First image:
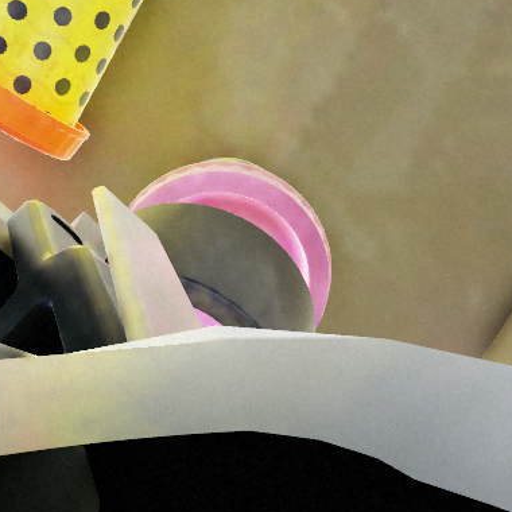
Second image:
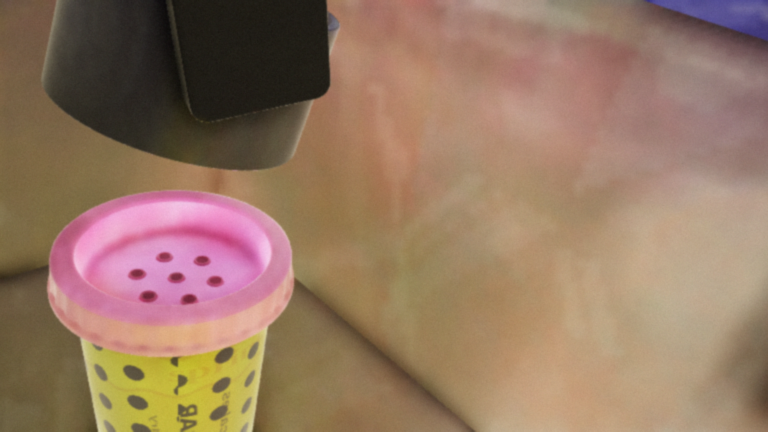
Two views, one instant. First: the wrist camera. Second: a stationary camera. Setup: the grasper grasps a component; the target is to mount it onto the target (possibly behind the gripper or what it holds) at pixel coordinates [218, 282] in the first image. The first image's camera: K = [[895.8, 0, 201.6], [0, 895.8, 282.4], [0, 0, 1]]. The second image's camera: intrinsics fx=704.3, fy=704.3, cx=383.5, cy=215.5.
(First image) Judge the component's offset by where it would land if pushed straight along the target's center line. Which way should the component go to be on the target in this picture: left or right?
right
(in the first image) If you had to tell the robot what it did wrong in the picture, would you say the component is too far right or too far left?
I'd say it's too far left.
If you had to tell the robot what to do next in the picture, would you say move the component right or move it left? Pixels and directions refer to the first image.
I'd say move it right.
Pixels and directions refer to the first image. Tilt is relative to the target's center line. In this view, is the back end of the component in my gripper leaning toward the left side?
Yes
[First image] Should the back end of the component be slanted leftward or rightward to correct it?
It should be slanted rightward.
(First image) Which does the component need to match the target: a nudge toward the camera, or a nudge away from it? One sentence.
It needs a nudge away from the camera.
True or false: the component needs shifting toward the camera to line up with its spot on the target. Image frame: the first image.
False
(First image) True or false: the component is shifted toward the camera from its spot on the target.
True
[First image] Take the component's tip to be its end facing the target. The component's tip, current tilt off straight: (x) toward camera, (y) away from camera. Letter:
x
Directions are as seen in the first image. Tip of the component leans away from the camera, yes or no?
No
